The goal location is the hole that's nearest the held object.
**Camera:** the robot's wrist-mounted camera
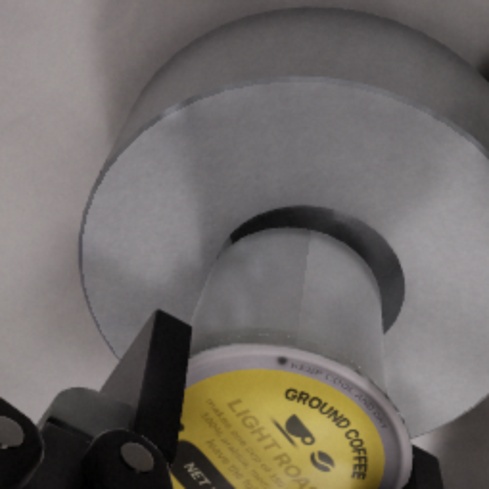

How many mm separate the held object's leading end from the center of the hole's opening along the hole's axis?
0.6 mm

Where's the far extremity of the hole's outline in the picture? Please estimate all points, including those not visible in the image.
(296, 358)

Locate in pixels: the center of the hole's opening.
(308, 286)

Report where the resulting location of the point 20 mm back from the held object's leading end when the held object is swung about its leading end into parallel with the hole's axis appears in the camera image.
(282, 360)

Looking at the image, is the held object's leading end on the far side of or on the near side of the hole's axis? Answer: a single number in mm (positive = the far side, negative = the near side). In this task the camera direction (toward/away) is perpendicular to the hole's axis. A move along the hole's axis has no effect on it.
3.0

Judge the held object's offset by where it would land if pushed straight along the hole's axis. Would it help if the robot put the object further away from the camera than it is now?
No

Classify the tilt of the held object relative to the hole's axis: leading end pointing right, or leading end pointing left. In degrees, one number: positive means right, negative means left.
0

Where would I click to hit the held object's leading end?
(293, 296)

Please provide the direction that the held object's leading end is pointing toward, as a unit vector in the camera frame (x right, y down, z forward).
[0.05, -0.50, 0.87]

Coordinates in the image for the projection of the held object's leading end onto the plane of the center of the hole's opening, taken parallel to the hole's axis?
(293, 295)

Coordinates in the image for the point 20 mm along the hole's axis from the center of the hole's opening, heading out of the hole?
(299, 349)

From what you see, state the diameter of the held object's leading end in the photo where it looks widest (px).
175

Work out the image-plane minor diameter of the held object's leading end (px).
137
